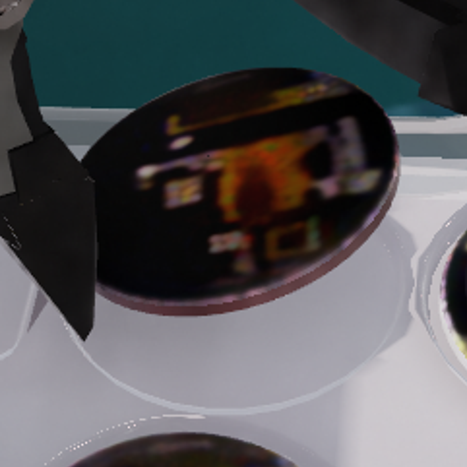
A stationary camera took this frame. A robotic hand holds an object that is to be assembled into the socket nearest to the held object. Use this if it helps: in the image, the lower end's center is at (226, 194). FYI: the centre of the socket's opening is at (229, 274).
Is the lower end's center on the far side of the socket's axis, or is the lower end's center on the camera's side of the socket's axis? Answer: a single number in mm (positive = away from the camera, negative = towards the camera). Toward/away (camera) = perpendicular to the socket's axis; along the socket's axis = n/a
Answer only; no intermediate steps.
0.3
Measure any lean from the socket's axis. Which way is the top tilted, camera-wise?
Away from the camera.
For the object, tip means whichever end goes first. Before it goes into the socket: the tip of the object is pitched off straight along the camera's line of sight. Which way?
Toward the lens
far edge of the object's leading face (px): (226, 89)
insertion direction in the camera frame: [0.13, 0.56, 0.82]
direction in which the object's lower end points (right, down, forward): [0.32, 0.58, 0.75]
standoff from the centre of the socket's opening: 14.9 mm
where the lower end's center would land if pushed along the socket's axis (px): (227, 272)
